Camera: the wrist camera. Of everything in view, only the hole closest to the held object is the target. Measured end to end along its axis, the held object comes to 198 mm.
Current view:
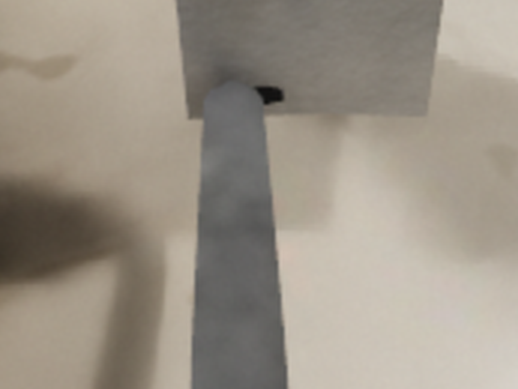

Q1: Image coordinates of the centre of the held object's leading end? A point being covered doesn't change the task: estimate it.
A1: (233, 88)
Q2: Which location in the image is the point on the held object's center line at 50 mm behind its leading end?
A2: (237, 257)
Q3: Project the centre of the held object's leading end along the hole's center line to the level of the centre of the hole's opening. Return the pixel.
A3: (232, 85)
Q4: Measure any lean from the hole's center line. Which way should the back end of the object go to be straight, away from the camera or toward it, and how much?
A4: Toward the camera, 2 degrees.
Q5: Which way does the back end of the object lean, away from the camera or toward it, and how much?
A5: Away from the camera, 2 degrees.
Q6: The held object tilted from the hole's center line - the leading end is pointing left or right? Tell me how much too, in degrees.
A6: 0°
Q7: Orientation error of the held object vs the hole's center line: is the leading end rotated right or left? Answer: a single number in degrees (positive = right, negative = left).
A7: 0
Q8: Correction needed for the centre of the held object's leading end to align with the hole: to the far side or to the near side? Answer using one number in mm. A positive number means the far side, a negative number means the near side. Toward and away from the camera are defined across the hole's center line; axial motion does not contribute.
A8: +3
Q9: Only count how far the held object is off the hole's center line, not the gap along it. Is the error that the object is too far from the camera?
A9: No
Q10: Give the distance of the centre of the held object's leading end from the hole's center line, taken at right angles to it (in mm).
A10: 5 mm
